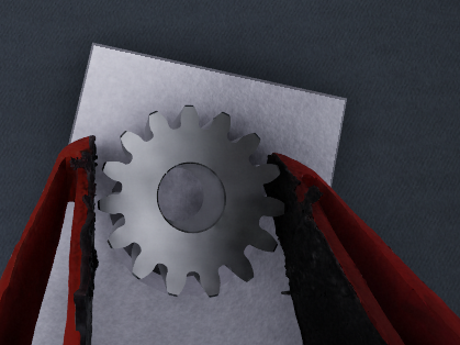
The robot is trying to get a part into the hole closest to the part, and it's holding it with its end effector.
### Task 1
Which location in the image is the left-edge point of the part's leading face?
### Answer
(104, 193)

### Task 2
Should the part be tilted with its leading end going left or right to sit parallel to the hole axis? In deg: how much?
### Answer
0°

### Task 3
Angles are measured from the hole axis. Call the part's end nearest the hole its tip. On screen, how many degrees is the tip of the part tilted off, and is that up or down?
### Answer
7°, down

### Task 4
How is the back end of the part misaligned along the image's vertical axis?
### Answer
Tilted up

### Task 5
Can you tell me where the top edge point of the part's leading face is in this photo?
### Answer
(175, 121)

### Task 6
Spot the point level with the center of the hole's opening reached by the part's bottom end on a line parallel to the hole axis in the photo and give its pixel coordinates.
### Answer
(175, 191)

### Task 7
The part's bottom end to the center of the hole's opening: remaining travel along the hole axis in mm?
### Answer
Can't tell exactly when looking along the axis: roughly 2 to 16 mm. A look from the side would help.

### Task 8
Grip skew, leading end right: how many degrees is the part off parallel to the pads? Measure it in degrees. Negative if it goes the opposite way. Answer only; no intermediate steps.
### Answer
0

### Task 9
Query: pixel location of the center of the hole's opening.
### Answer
(182, 217)

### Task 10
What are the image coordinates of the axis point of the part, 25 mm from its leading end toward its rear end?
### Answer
(190, 196)

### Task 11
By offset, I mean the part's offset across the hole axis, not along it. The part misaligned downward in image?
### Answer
No

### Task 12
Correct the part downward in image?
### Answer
Yes

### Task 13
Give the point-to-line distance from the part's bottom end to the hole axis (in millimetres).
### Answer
7.9 mm

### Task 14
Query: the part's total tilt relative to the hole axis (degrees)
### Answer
7°
